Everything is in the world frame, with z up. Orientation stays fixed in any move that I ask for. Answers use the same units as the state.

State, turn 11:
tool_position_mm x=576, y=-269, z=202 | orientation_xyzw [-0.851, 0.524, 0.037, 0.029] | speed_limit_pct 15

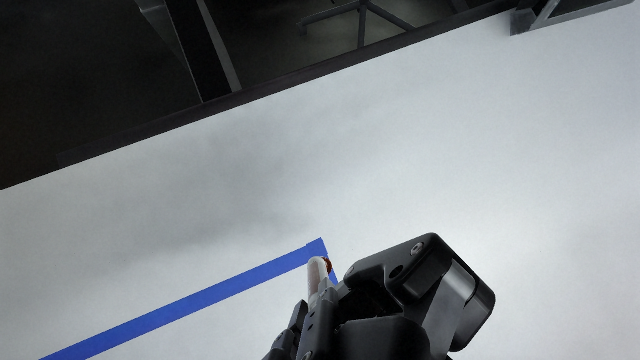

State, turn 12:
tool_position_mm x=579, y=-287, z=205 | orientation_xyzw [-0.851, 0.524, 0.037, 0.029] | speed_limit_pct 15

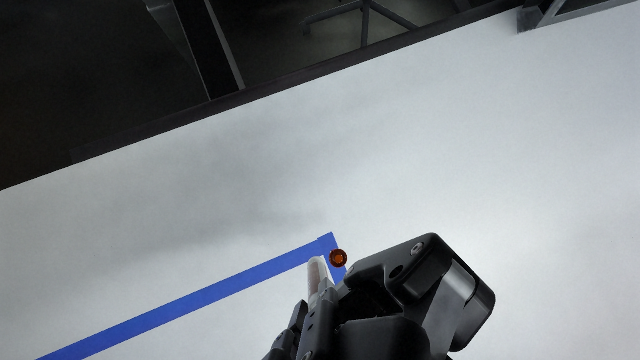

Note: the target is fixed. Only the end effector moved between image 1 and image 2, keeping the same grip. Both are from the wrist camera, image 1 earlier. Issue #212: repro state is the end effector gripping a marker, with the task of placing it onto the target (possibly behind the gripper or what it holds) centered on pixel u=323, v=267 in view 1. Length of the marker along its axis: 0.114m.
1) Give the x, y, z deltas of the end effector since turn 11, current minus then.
x=3, y=-18, z=3
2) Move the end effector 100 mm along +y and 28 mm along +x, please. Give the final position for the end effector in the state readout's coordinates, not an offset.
x=607, y=-187, z=205
